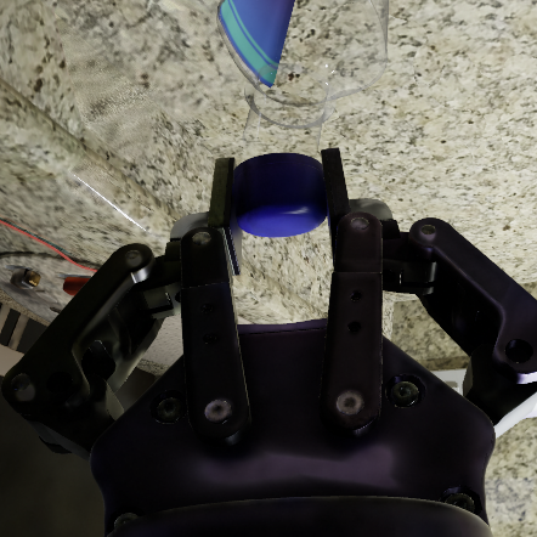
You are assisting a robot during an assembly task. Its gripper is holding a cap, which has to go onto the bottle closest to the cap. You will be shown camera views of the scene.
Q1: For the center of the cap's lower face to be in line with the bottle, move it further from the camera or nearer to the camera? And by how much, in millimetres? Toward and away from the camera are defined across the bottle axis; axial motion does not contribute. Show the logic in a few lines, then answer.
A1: Leading end at [277, 172], bottle at [289, 102]
Gap along the axis ≈ 23.6 mm
Pushed straight on, it lands at [289, 118]
Its miss has a component of 15.8 px further from the camera
Scale that way ≈ 1.78 px/mm
Offset = 15.8 / 1.78 = 8.9 mm
Answer: 8.9 mm nearer
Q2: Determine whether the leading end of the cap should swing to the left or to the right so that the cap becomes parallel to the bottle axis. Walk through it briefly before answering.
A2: Leading end at [277, 172]
10 mm back along its center line: [279, 199]
If it were straight, that would be at [272, 197]
The difference has a component of 7.8 px to the right
At about 3.05 px/mm, that's 7.8 / 3.05 = 2.6 mm
Its rear end leans asin(2.6 / 10) = 15° that way, so its leading end points to the left
Answer: right
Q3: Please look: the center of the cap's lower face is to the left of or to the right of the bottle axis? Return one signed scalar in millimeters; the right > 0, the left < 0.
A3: 1.2
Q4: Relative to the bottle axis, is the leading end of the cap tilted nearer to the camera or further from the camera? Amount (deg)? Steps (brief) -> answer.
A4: Leading end at [277, 172]
10 mm back along its center line: [279, 199]
If it were straight, that would be at [272, 197]
The difference has a component of 1.9 px further from the camera
At about 1.52 px/mm, that's 1.9 / 1.52 = 1.2 mm
Its rear end leans asin(1.2 / 10) = 7° that way, so its leading end points nearer to the camera
Answer: 7° nearer
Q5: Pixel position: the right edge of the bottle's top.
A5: [331, 111]
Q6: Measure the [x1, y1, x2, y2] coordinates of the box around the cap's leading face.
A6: [232, 151, 323, 189]
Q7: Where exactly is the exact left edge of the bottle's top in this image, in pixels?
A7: [247, 93]
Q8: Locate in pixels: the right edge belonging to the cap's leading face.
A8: [322, 171]
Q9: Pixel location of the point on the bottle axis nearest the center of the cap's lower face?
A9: [277, 156]
